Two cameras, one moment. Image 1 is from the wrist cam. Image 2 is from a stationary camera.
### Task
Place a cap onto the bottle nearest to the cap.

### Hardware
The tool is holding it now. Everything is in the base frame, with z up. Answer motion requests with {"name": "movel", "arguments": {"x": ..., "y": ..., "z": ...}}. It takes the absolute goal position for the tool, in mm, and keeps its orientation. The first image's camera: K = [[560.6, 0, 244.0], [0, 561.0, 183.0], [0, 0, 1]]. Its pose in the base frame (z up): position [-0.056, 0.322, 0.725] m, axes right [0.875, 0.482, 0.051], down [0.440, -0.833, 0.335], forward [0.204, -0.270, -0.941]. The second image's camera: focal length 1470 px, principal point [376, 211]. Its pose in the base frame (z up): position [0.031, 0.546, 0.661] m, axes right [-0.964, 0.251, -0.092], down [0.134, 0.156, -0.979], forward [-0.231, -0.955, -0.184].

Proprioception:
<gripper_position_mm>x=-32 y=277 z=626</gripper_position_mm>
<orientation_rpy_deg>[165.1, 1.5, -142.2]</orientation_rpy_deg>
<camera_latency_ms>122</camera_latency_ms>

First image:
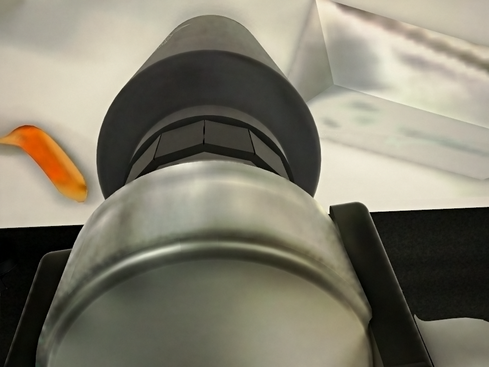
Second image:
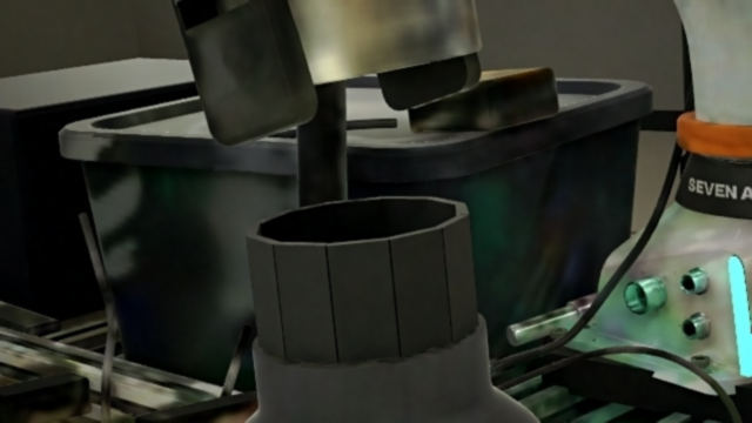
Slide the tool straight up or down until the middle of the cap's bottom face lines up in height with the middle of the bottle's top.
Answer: {"name": "movel", "arguments": {"x": -32, "y": 277, "z": 598}}
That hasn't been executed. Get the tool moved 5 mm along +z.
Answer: {"name": "movel", "arguments": {"x": -32, "y": 277, "z": 631}}
